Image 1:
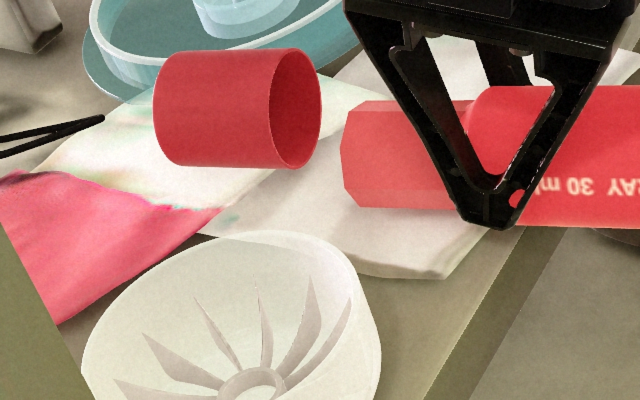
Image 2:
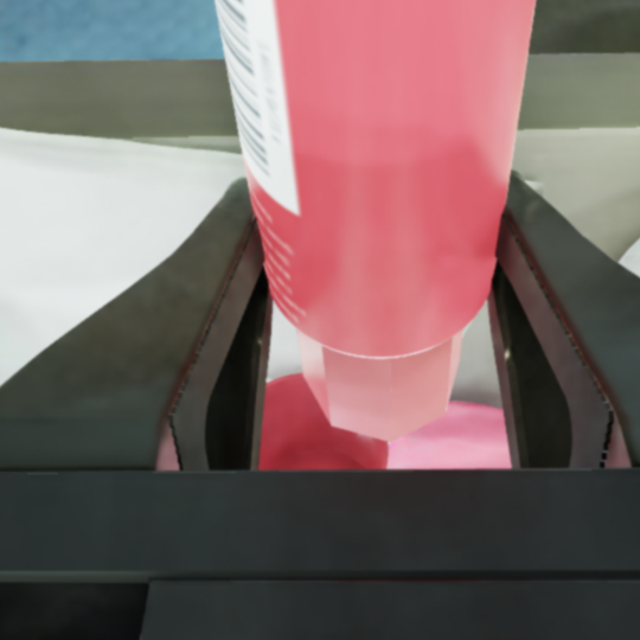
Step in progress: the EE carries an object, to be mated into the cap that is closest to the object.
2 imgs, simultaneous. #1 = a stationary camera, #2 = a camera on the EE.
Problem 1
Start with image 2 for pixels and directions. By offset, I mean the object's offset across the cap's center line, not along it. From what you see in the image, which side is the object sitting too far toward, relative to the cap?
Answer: The right

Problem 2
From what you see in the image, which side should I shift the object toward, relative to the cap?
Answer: The left

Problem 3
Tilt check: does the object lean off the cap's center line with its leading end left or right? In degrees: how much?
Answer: left, 0.7°

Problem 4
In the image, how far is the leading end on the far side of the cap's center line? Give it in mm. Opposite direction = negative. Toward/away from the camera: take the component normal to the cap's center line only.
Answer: 2.1

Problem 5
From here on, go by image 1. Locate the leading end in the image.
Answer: [362, 153]

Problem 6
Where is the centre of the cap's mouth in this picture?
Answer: [295, 108]

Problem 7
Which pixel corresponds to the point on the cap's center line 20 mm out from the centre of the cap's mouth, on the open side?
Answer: [361, 108]

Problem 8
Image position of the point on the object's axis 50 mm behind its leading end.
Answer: [540, 155]

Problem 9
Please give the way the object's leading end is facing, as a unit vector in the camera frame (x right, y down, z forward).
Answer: [-0.89, -0.02, 0.45]

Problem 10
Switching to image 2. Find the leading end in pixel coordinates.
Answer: [381, 368]

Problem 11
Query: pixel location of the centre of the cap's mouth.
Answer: [303, 448]

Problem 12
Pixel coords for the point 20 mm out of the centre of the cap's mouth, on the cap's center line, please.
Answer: [295, 404]

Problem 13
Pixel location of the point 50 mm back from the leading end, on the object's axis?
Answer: [377, 204]

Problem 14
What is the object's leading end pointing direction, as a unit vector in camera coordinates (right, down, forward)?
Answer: [0.06, 0.62, 0.78]

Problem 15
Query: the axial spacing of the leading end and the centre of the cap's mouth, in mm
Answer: 25.8 mm

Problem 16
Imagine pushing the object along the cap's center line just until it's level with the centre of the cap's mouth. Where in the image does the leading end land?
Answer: [384, 429]

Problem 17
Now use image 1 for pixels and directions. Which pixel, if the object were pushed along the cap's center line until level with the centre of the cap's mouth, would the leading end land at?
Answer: [276, 152]

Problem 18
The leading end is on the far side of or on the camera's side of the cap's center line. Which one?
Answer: camera's side

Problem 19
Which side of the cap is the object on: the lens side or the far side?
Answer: the lens side

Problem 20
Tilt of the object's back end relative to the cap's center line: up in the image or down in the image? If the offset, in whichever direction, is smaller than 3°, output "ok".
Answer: ok
